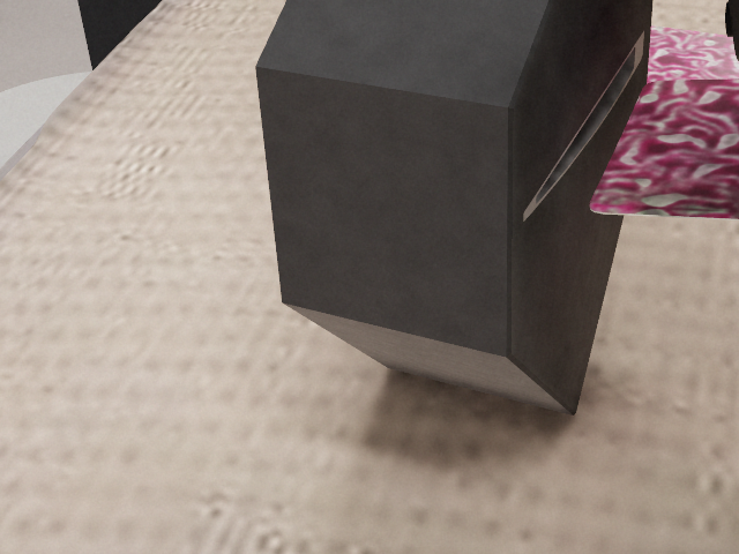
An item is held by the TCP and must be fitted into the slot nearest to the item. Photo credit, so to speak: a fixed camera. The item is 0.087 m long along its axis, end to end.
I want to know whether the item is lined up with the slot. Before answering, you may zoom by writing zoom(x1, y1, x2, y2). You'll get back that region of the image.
zoom(359, 0, 739, 380)
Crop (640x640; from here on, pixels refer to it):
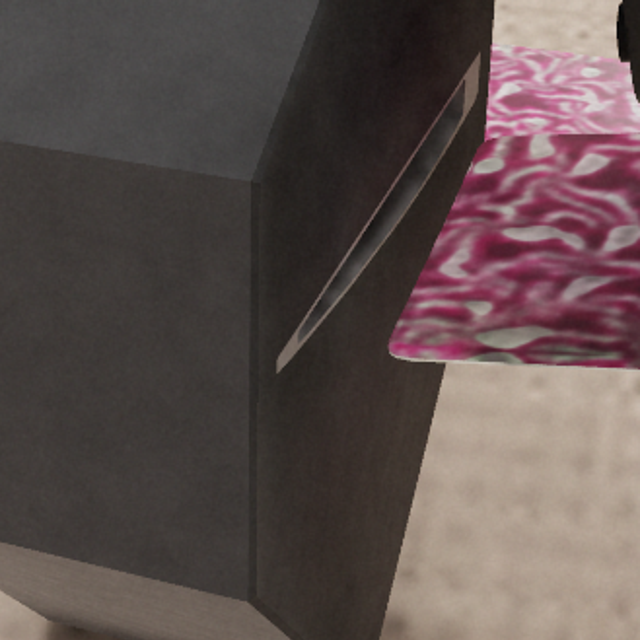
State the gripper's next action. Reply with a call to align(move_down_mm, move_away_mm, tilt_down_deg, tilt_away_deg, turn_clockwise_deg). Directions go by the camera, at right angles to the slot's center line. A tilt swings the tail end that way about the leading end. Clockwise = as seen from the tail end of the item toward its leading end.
align(-1.8, -1.4, 8, -1, 0)
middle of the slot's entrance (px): (388, 216)
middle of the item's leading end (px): (436, 239)
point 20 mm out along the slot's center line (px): (552, 243)
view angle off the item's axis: 78 degrees
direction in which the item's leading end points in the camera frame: [-0.92, -0.07, 0.38]
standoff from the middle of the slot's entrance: 6.0 mm
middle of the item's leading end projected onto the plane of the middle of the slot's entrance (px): (388, 231)
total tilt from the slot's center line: 8 degrees
